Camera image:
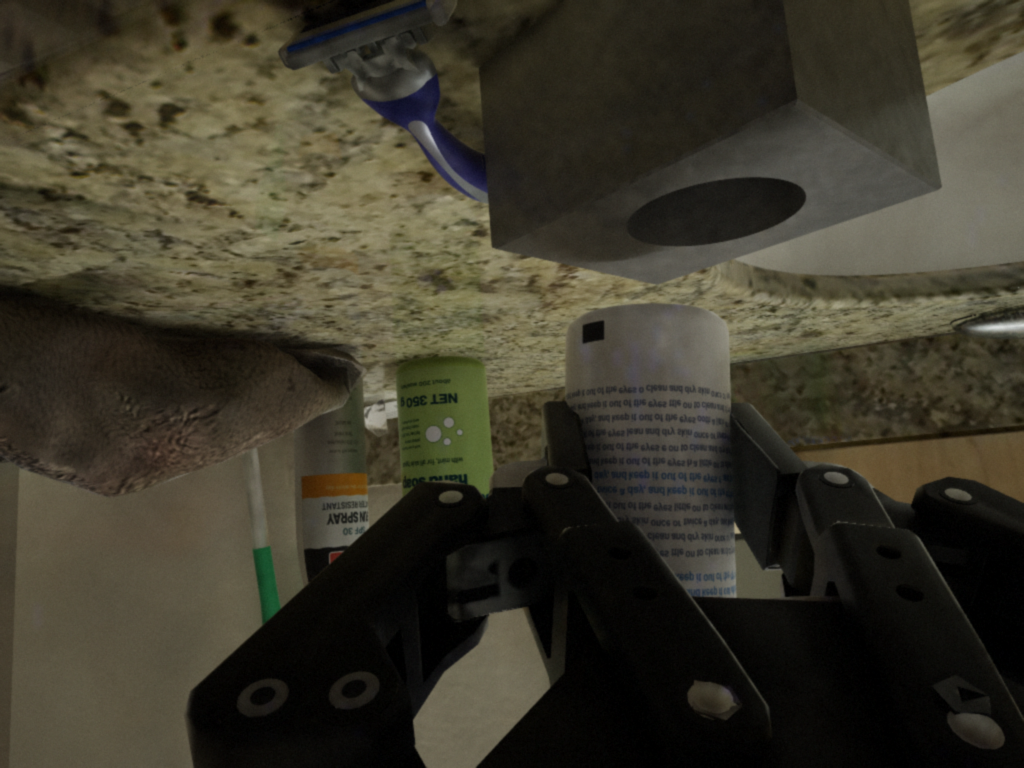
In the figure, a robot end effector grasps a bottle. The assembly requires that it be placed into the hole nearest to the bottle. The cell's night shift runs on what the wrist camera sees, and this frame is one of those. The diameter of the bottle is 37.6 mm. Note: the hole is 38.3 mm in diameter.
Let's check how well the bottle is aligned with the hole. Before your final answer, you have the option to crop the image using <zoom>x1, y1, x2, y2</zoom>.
<zoom>440, 130, 930, 620</zoom>
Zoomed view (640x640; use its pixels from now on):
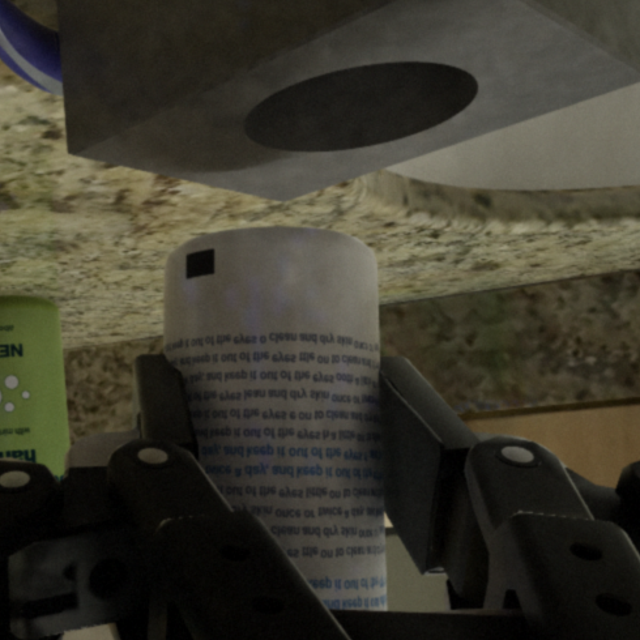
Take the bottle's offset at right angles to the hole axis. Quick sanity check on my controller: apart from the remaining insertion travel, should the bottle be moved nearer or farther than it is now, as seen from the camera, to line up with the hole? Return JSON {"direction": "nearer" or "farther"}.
{"direction": "nearer"}
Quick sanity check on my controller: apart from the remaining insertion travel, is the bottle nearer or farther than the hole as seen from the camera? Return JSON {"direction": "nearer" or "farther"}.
{"direction": "farther"}
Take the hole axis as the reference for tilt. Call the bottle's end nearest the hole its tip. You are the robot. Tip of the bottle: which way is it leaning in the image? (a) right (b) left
a
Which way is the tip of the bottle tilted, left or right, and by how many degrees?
Right, 5 degrees
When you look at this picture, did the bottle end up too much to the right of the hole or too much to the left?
left
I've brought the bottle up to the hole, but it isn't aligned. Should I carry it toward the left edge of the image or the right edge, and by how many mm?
The right edge, 18 mm
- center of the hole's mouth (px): (357, 112)
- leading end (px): (268, 248)
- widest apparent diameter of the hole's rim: 238 px
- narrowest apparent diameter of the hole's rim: 80 px
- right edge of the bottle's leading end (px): (370, 244)
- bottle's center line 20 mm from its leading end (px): (269, 358)
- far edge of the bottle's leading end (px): (275, 270)
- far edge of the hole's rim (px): (355, 148)
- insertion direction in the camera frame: [-0.07, -0.98, 0.16]
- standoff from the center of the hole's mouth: 19 mm
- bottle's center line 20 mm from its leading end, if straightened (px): (279, 358)
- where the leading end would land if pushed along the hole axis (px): (257, 147)
